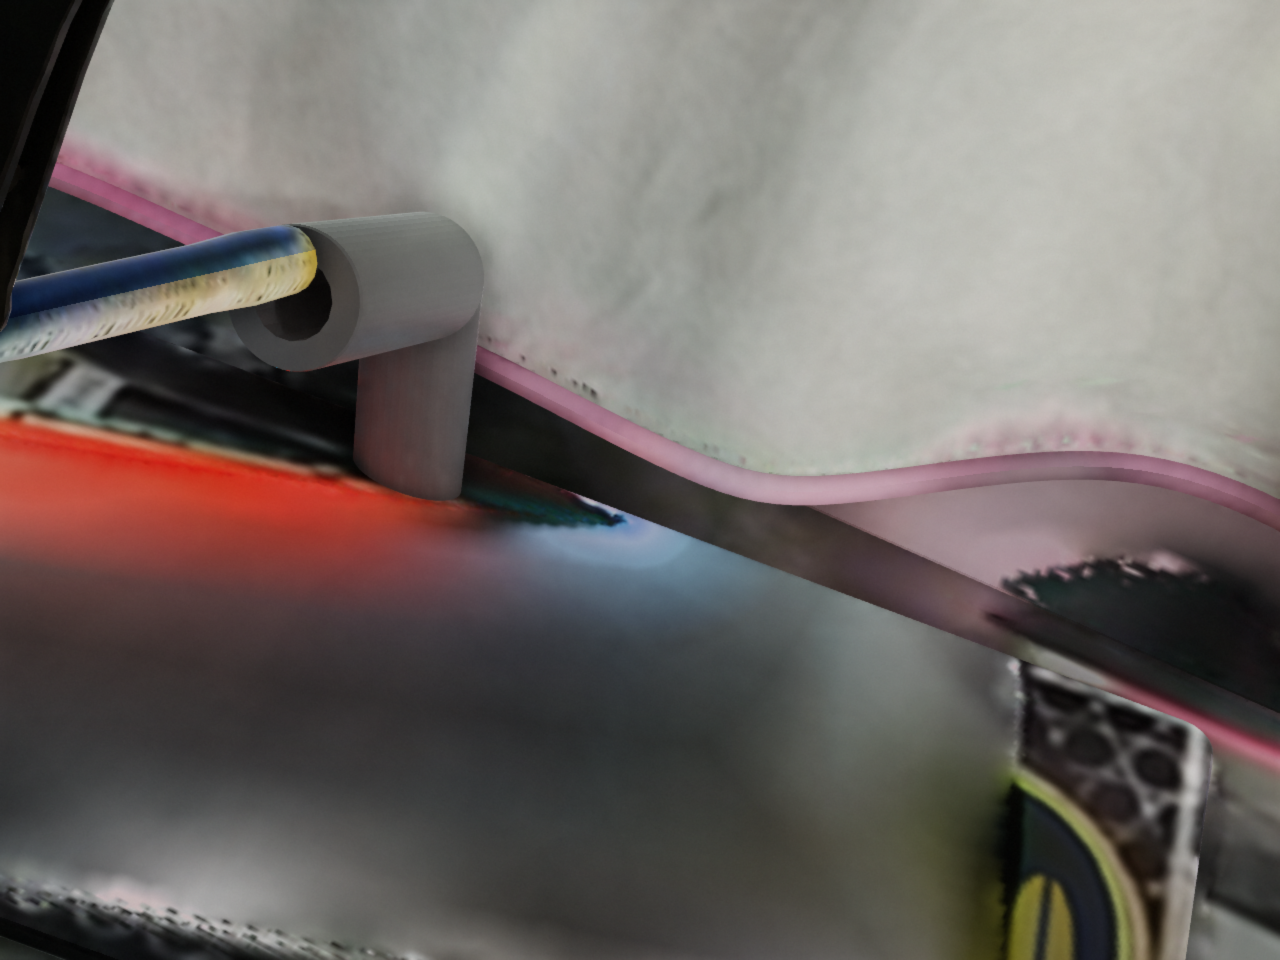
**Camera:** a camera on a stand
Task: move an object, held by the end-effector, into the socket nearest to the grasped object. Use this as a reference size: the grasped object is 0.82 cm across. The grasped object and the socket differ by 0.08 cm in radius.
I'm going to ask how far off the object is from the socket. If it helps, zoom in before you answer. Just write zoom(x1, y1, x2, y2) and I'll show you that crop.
zoom(90, 110, 390, 410)
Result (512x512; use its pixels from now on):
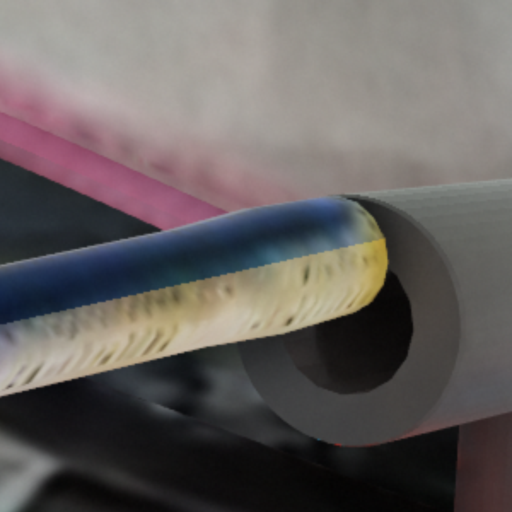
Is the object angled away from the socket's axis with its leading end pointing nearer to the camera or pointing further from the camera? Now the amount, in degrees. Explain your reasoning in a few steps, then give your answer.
If it were straight, the object would be seen about 26° from end-on
It's seen about 32° from end-on
Its tail end leans 32 - 26 = 6° further from the camera, so its leading end points nearer to the camera
=> 6° nearer
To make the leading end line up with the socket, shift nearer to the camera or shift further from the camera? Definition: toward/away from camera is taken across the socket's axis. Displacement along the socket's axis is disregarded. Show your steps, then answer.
Leading end at [336, 254], socket at [346, 321]
Gap along the axis ≈ 1.7 mm
Pushed straight in, it lands at [347, 253]
Its miss has a component of 12.3 px nearer to the camera
Scale that way ≈ 13.45 px/mm
Offset = 12.3 / 13.45 = 0.9 mm
=> Further
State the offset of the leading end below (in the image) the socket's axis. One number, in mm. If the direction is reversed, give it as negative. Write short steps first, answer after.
Leading end at [336, 254], socket at [346, 321]
Gap along the axis ≈ 1.7 mm
Pushed straight in, it lands at [347, 253]
Its miss has a component of 67.5 px toward the top of the picture
Scale that way ≈ 14.9 px/mm
Offset = 67.5 / 14.9 = 4.5 mm
=> -4.5
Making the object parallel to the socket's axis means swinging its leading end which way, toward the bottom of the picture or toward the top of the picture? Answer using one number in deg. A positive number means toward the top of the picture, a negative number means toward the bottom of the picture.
-3
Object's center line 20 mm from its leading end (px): [165, 293]
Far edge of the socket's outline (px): [280, 331]
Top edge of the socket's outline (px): [333, 248]
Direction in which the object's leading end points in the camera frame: [0.38, -0.21, 0.90]
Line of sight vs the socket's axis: 26°
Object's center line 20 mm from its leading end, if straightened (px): [193, 273]
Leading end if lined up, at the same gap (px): [335, 323]
